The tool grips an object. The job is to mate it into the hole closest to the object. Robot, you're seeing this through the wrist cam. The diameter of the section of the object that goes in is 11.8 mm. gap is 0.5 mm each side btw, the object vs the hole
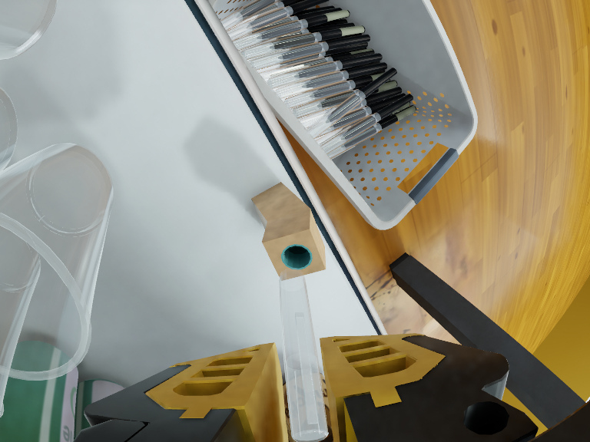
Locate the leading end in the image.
(291, 277)
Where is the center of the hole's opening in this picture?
(296, 257)
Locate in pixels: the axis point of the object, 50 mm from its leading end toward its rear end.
(302, 373)
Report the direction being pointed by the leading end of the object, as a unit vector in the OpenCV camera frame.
[-0.08, -0.48, 0.87]
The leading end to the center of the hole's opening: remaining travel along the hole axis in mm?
9.7 mm
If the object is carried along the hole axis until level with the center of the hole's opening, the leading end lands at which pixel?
(293, 264)
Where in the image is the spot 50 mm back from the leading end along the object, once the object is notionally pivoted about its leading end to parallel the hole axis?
(282, 372)
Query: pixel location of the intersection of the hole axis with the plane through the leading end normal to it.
(295, 270)
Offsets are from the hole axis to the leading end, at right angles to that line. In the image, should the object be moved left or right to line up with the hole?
Right
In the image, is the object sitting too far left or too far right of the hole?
Left
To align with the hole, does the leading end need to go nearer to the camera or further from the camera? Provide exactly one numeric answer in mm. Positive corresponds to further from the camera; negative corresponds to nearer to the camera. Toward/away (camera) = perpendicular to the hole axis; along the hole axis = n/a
-4.1
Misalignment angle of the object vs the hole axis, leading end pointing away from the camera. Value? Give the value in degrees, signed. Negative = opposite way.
-1
